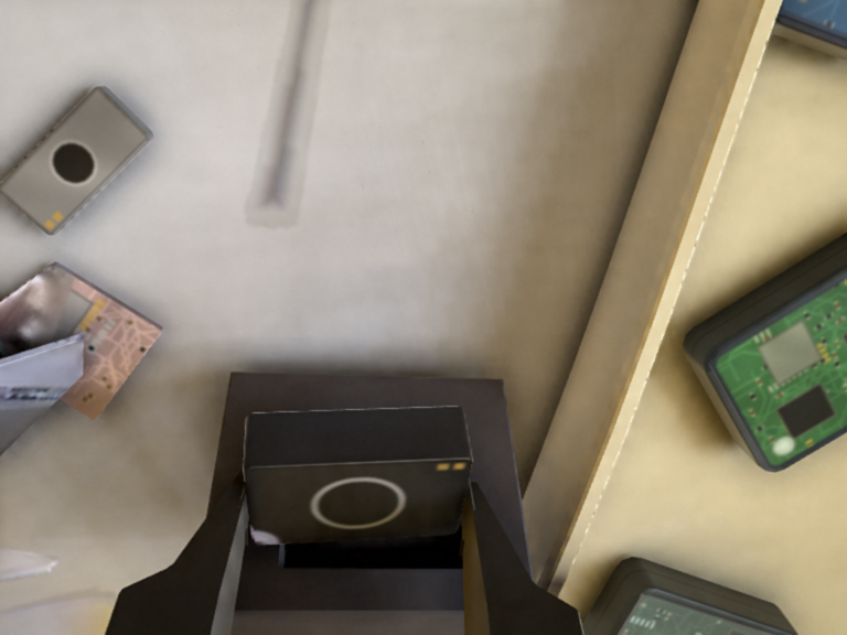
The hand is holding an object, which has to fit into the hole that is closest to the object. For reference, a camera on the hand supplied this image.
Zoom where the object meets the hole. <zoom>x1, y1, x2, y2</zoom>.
<zoom>170, 205, 600, 635</zoom>
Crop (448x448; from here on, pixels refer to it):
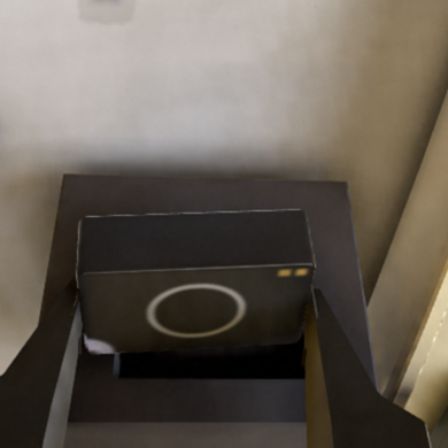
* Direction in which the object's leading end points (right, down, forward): [-0.08, 0.70, 0.71]
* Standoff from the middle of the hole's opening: 7.7 mm
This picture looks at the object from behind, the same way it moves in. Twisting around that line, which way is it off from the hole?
Counterclockwise.
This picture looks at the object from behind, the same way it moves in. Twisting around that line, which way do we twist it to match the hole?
Clockwise.
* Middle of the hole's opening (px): (218, 349)
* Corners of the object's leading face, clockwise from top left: (88, 299), (291, 290), (299, 344), (85, 356)
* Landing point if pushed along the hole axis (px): (191, 345)
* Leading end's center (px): (192, 321)
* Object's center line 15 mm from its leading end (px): (195, 272)
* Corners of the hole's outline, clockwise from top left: (117, 319), (317, 321), (323, 379), (112, 378)
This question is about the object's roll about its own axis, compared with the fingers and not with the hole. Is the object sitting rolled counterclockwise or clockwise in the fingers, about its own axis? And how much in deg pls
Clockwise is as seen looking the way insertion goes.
6 degrees counterclockwise
